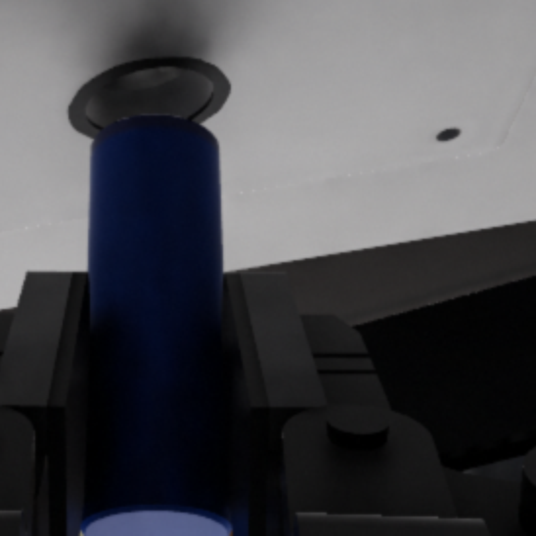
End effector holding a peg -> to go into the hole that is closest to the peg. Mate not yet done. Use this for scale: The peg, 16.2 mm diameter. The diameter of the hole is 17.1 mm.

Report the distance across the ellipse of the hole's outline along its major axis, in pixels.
131
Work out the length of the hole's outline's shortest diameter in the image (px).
64
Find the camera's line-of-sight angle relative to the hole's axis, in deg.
60
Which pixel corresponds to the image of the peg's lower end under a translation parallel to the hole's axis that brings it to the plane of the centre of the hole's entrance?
(142, 87)
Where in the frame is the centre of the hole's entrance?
(149, 102)
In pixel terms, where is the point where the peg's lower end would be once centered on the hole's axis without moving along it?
(162, 161)
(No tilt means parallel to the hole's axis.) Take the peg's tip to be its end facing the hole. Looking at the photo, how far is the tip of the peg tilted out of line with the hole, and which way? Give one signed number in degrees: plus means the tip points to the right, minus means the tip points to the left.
10°
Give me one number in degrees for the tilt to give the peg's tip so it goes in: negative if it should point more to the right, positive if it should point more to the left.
+10°
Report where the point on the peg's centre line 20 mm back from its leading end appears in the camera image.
(155, 290)
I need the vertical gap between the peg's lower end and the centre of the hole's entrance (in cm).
0.89
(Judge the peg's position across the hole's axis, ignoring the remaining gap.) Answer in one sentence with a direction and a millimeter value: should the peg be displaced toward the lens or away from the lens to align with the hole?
It should be displaced 4.2 mm away from the lens.
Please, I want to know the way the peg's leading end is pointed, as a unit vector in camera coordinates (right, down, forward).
[0.01, -0.84, 0.54]
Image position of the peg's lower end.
(154, 147)
